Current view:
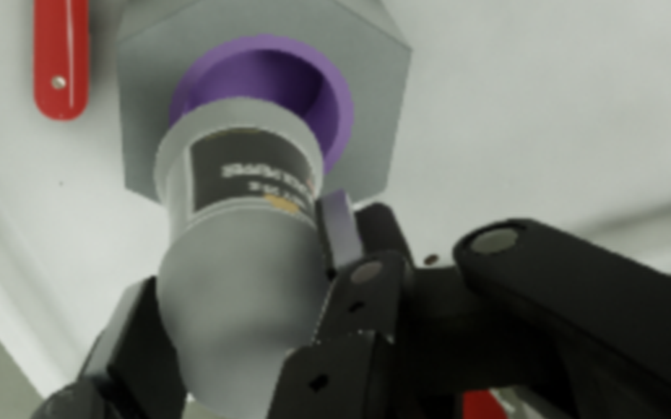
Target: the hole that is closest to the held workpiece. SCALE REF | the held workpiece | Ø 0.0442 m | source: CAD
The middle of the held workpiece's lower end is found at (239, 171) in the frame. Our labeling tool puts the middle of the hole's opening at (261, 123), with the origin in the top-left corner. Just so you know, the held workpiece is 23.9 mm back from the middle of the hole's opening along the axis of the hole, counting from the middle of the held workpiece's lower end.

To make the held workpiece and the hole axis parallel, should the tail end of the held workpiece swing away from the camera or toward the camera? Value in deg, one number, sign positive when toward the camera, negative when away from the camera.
0
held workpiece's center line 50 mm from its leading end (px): (250, 301)
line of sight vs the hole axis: 29 deg
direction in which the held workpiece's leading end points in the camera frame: [-0.05, -0.56, 0.82]
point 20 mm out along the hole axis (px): (266, 159)
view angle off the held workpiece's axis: 32 deg
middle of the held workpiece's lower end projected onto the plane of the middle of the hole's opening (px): (235, 128)
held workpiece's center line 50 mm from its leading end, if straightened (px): (249, 301)
